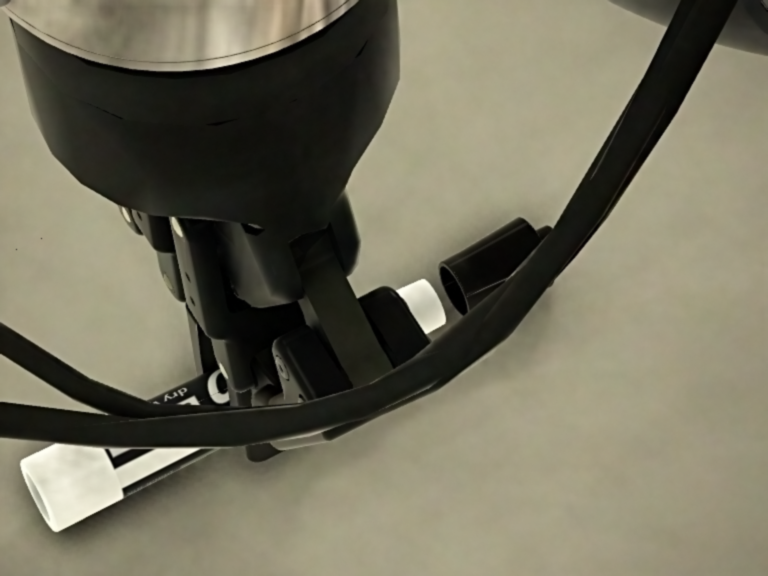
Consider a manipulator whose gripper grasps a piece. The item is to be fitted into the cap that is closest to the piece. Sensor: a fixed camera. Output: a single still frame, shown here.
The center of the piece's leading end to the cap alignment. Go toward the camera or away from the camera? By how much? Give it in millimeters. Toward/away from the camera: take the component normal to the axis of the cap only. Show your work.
Leading end at [433, 301], cap at [453, 291]
Gap along the axis ≈ 6.3 mm
Pushed straight in, it lands at [455, 290]
Its miss has a component of 2.0 px toward the camera
Scale that way ≈ 1.12 px/mm
Offset = 2.0 / 1.12 = 1.8 mm
So: 1.8 mm away
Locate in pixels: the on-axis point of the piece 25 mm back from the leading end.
[341, 346]
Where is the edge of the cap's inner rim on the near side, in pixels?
[460, 287]
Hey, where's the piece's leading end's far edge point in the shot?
[427, 304]
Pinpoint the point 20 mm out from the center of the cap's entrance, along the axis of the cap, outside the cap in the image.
[381, 326]
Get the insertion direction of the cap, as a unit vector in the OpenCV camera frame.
[0.87, -0.42, 0.25]
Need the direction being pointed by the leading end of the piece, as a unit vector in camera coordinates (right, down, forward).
[0.87, -0.43, 0.25]
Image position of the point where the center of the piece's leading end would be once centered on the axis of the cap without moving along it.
[431, 302]
